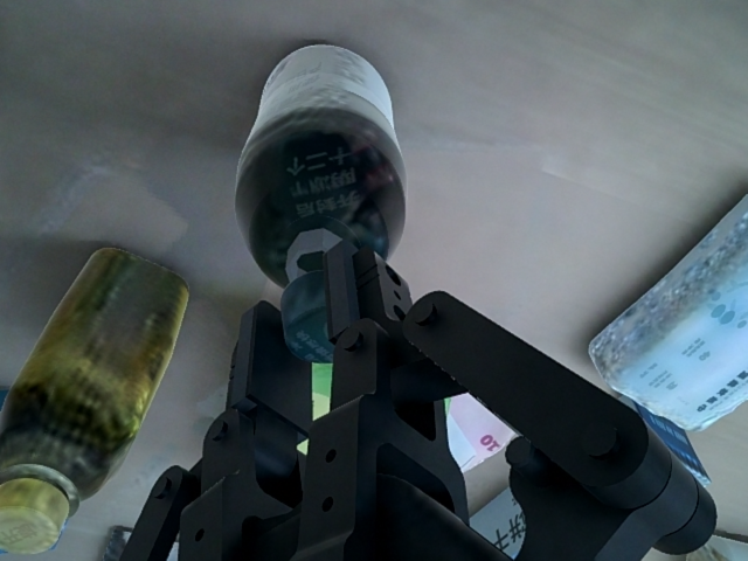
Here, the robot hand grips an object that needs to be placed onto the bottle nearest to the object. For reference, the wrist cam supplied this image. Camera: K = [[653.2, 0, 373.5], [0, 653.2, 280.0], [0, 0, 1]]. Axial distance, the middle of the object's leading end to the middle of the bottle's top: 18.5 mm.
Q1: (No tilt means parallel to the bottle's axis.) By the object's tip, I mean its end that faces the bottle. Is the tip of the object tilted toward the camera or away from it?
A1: toward
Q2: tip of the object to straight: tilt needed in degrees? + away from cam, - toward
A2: +8°
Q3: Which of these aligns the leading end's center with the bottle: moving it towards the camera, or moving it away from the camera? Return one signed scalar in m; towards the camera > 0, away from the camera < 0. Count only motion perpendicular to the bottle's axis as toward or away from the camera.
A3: -0.003
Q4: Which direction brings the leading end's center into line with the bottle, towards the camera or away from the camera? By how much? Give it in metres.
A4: 0.003 m away
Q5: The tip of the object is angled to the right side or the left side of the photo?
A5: It is angled to the left side.
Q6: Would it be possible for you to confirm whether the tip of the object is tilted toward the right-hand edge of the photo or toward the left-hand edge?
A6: It is tilted toward the left-hand edge.
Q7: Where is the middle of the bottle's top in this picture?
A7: (317, 273)
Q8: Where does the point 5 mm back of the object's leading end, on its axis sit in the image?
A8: (325, 311)
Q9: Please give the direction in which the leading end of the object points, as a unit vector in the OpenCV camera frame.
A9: [-0.17, -0.65, 0.74]
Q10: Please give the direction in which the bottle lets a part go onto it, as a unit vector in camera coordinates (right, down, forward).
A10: [-0.04, -0.54, 0.84]
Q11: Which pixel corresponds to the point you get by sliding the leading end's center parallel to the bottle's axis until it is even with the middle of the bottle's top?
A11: (324, 266)
